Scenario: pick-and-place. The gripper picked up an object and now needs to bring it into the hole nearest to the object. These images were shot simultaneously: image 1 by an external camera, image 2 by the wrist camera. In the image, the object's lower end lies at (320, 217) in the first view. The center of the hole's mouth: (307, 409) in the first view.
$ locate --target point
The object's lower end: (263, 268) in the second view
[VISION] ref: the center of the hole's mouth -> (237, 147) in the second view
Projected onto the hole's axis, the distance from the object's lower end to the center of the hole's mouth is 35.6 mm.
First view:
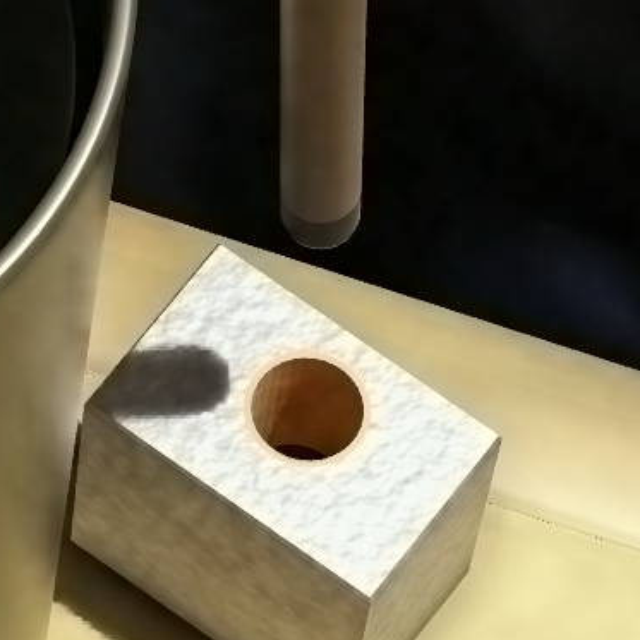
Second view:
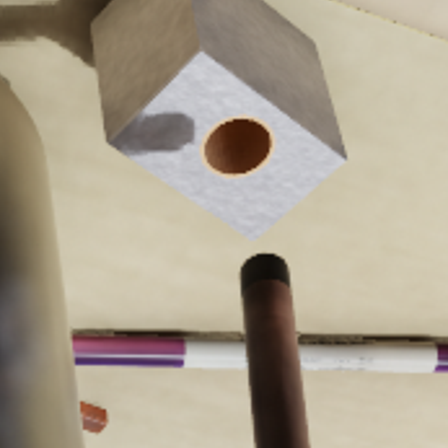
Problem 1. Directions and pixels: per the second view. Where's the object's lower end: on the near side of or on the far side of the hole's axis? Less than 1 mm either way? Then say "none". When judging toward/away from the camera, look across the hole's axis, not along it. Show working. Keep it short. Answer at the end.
The second view: leading end at (263, 268), hole at (237, 147)
The first view: leading end at (320, 217), hole at (307, 409)
Let g be the gap along the axis, d the offset away from the second view's camera, and s the offset to the right in the second view
s ≈ 0.0 mm
In the second view it looks 18.8 mm out along the axis: 0.62 g + 0.78 d = 18.8
In the first view it looks 18.7 mm out along the axis: 0.43 g - 0.8 d + 0.43 s = 18.7
Solving: g = 35.6 mm, d = -4.2 mm
So: Near side
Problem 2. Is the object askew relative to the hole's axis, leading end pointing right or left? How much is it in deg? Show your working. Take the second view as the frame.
Leading end at (263, 268)
30 mm back along its center line: (278, 410)
If it were straight, that would be at (293, 408)
The difference has a component of 15.1 px left
At about 6.96 px/mm, that's 15.1 / 6.96 = 2.2 mm
Its back end leans asin(2.2 / 30) = 4° that way, so its leading end points right
So: Right, 4°
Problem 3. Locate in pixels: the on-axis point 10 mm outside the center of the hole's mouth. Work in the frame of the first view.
(314, 367)
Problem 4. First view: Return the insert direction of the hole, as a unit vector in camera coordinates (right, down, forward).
[-0.08, 0.38, 0.92]
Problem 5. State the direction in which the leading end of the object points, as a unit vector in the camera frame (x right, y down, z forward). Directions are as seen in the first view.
[-0.01, 0.36, 0.93]
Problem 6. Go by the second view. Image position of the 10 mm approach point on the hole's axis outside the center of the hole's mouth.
(245, 184)
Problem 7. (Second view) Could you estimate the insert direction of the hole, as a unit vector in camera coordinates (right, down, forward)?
[-0.08, -0.81, 0.59]
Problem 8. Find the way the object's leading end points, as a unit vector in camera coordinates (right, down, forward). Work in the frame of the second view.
[-0.01, -0.81, 0.58]
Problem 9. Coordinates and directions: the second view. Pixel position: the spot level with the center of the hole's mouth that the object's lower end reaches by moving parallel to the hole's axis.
(233, 126)
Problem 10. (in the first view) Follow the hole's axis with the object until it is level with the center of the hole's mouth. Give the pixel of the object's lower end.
(293, 372)
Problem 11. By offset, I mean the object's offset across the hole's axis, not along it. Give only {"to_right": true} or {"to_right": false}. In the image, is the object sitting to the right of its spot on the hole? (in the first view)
{"to_right": false}
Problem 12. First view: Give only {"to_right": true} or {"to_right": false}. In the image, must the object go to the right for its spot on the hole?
{"to_right": true}
